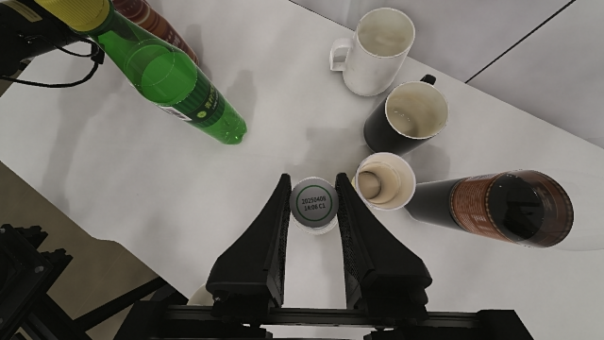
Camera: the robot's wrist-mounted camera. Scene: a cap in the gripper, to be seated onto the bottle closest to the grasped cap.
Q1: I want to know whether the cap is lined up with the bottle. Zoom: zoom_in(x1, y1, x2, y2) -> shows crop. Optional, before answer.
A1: zoom_in(270, 150, 380, 260)
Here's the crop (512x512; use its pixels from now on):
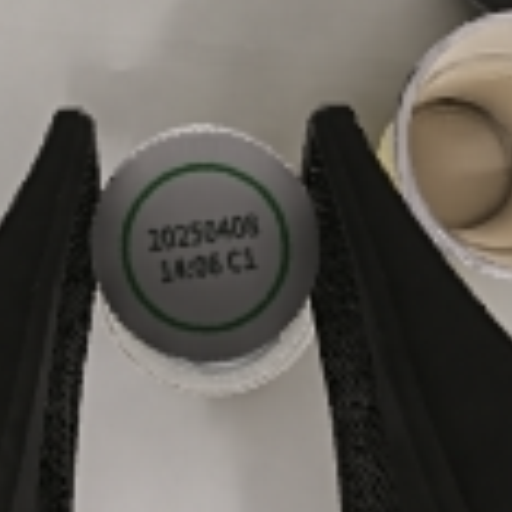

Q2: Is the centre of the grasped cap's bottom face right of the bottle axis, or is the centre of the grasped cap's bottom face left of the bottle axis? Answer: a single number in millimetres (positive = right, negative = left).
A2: -1.4

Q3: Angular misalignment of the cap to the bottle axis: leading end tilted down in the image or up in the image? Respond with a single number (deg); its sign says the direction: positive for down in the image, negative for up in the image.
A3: -9

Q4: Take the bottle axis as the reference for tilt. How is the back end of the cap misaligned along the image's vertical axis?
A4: Tilted down

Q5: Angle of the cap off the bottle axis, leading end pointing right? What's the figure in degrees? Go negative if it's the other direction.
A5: -2

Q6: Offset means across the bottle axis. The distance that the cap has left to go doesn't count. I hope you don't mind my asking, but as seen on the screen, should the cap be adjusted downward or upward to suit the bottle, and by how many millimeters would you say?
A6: Downward, 10.1 mm

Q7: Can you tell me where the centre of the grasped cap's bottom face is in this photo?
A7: x=202, y=230

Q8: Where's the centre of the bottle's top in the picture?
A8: x=211, y=290

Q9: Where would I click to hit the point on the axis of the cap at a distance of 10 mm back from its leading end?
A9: x=204, y=242

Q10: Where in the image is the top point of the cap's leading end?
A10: x=201, y=124

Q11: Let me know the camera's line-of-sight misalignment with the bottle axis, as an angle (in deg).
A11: 4°

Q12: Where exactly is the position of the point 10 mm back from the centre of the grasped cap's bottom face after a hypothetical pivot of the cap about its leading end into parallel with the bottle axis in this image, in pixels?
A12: x=202, y=231

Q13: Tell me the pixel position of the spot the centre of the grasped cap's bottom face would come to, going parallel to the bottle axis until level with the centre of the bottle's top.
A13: x=202, y=229

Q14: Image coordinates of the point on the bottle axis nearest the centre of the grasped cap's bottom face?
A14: x=212, y=301
